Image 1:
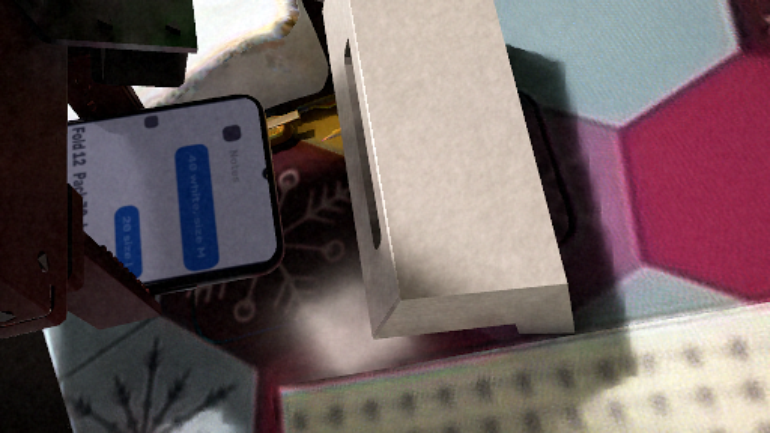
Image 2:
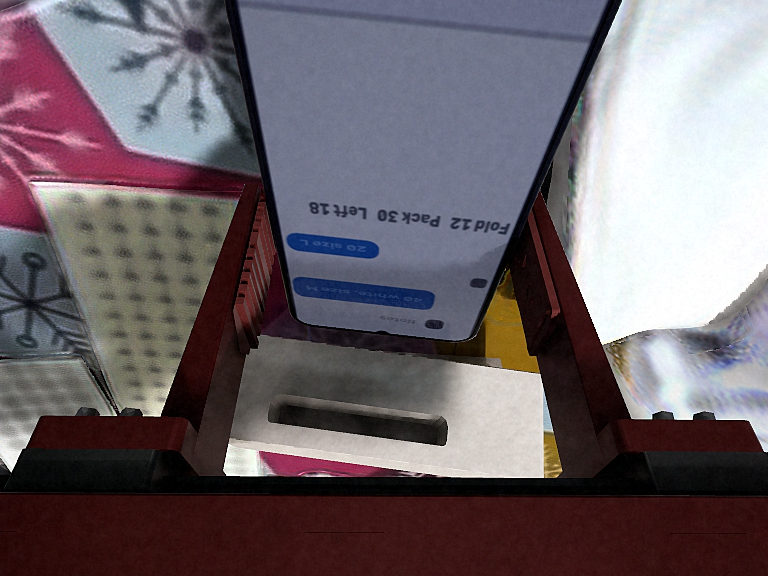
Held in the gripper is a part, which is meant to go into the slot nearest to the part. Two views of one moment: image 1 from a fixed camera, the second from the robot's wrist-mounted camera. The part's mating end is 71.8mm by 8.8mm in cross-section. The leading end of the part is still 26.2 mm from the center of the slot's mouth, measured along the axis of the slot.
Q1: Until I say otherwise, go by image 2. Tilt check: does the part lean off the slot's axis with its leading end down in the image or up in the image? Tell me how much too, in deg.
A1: down, 10.8 degrees

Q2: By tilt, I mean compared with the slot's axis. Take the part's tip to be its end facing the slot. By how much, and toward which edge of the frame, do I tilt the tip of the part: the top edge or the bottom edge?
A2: 10.8° toward the top edge

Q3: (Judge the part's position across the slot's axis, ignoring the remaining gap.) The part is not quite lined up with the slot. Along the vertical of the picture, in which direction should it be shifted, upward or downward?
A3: Downward

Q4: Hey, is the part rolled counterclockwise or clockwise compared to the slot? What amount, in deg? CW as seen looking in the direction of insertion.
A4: counterclockwise, 0.9 degrees
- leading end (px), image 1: (274, 177)
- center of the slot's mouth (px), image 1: (361, 141)
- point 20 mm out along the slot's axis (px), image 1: (300, 144)
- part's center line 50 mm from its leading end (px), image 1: (136, 200)
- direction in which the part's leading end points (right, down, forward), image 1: [0.98, -0.17, 0.07]
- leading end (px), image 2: (382, 327)
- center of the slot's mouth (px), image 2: (358, 419)
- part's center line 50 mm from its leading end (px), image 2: (390, 248)
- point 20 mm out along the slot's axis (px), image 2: (359, 411)
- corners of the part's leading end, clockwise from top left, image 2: (305, 309), (461, 327), (461, 345), (302, 327)
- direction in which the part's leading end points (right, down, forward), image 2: [-0.05, 0.56, 0.83]
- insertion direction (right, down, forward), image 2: [-0.06, 0.39, 0.92]
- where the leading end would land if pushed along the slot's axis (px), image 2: (379, 346)
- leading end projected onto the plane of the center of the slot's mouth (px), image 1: (345, 173)

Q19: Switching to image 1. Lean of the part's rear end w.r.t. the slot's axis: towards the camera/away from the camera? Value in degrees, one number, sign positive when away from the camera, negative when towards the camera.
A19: 8.9

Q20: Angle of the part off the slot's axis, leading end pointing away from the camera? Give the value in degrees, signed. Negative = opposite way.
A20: -8.9

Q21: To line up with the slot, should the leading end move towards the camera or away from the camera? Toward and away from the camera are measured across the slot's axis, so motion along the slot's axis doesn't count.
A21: towards
